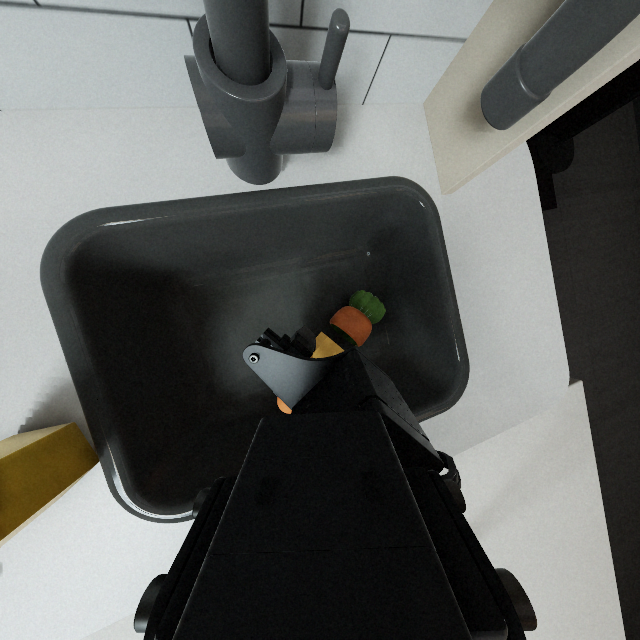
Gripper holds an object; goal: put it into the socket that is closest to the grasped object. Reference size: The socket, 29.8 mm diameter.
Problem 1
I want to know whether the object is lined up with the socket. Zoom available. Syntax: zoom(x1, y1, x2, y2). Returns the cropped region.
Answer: zoom(240, 290, 400, 450)
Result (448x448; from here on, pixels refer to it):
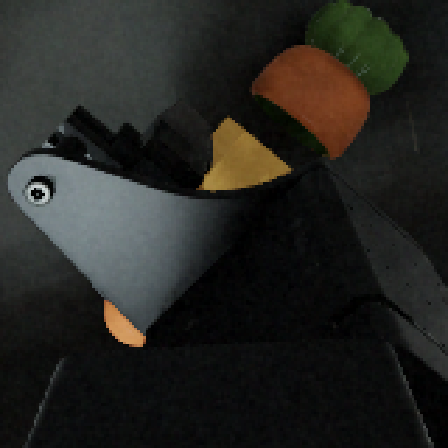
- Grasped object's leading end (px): (268, 150)
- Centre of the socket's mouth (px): (290, 125)
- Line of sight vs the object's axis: 90°
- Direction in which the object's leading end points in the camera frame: [0.64, -0.77, 0.05]
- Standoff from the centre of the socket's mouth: 12.4 mm
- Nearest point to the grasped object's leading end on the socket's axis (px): (266, 154)
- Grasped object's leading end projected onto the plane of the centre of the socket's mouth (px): (295, 117)

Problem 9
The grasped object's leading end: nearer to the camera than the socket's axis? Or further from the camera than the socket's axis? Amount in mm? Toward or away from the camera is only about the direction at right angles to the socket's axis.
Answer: Hard to tell from this view: somewhere between 23.0 mm nearer and 0.0 mm. I'd look again from closer, or from another side.

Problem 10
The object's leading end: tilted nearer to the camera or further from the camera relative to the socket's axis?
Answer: Nearer

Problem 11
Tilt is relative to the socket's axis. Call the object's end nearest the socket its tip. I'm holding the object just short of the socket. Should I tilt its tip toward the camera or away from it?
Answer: Away from the camera.
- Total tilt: 6°
